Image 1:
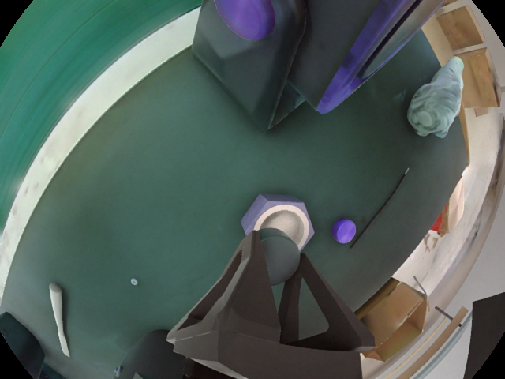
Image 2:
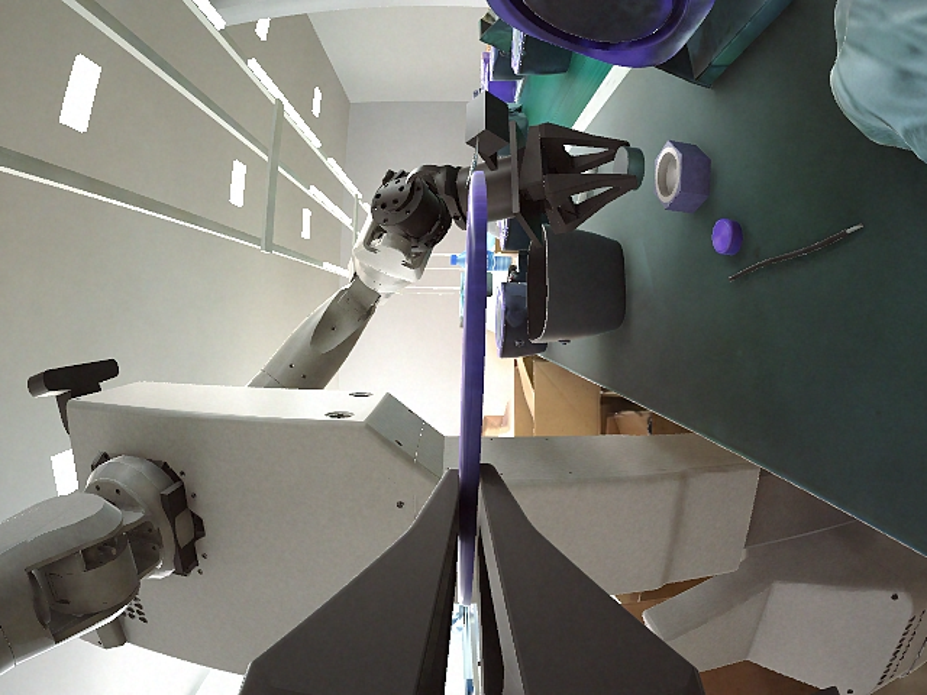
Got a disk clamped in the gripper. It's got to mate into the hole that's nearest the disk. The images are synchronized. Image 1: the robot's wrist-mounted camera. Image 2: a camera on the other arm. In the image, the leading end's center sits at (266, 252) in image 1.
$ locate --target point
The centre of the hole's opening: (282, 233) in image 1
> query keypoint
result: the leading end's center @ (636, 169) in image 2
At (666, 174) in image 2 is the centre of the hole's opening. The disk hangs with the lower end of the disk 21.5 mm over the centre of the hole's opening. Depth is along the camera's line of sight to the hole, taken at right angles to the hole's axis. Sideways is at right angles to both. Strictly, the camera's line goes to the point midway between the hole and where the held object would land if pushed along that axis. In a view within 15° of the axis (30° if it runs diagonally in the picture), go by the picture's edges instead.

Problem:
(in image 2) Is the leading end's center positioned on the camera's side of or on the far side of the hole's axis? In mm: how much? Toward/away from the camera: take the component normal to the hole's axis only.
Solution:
19.0 mm to the far side
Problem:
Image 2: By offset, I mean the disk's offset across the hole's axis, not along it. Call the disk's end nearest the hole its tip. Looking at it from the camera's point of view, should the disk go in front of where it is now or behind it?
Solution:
front
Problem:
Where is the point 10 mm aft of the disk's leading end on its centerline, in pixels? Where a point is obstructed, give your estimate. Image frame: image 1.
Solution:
(270, 259)
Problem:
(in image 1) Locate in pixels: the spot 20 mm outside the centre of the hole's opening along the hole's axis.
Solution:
(290, 243)
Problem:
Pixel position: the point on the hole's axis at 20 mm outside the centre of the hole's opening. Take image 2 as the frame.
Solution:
(646, 171)
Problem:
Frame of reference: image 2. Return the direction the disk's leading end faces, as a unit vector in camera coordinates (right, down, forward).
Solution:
[1.00, 0.02, 0.04]
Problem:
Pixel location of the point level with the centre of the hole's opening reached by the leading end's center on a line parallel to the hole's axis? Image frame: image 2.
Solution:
(658, 172)
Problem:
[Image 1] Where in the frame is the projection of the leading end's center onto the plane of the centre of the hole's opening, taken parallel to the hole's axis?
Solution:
(260, 240)
